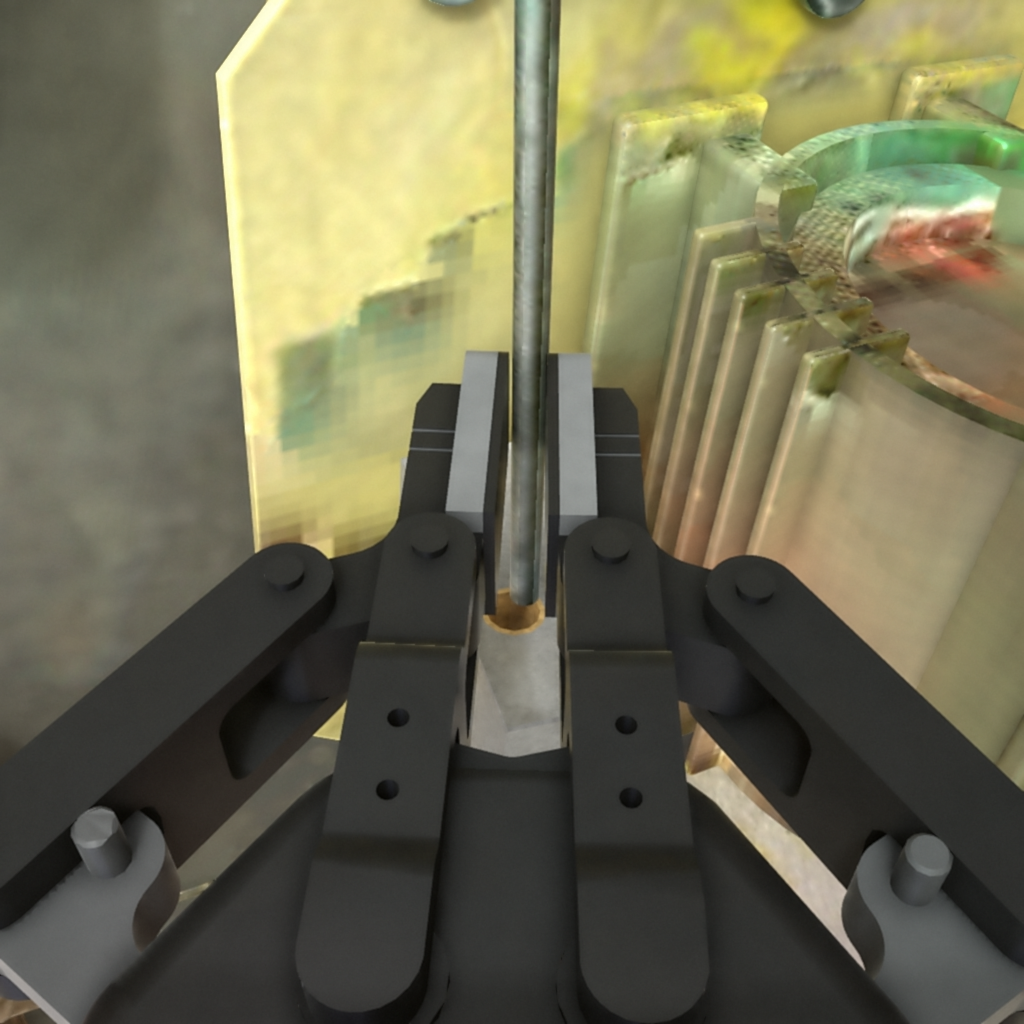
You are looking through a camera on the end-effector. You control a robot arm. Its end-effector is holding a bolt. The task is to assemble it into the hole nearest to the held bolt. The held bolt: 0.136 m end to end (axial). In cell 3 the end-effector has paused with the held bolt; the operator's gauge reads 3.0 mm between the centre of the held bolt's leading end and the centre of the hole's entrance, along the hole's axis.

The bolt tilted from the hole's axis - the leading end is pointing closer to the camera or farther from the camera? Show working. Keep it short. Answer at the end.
Leading end at (524, 594)
50 mm back along its center line: (528, 402)
If it were straight, that would be at (549, 384)
The difference has a component of 18.5 px closer to the camera
At about 3.62 px/mm, that's 18.5 / 3.62 = 5.1 mm
Its back end leans asin(5.1 / 50) = 6° that way, so its leading end points farther from the camera
So: farther

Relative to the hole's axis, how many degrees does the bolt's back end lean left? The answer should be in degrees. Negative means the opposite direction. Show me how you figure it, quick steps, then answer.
Leading end at (524, 594)
50 mm back along its center line: (528, 402)
If it were straight, that would be at (549, 384)
The difference has a component of 18.8 px left
At about 6.1 px/mm, that's 18.8 / 6.1 = 3.1 mm
Its back end leans asin(3.1 / 50) = 4° that way, so its leading end points right
So: 4

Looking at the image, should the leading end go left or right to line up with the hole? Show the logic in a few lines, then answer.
Leading end at (524, 594), hole at (513, 610)
Gap along the axis ≈ 3.0 mm
Pushed straight in, it lands at (523, 605)
Its miss has a component of 9.5 px right
Scale that way ≈ 5.16 px/mm
Offset = 9.5 / 5.16 = 1.8 mm
So: left

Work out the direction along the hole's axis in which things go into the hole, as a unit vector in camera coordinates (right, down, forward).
[-0.08, 0.74, 0.67]

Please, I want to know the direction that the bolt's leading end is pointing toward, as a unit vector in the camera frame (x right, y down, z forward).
[-0.01, 0.67, 0.74]

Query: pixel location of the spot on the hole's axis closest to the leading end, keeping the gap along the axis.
(514, 599)
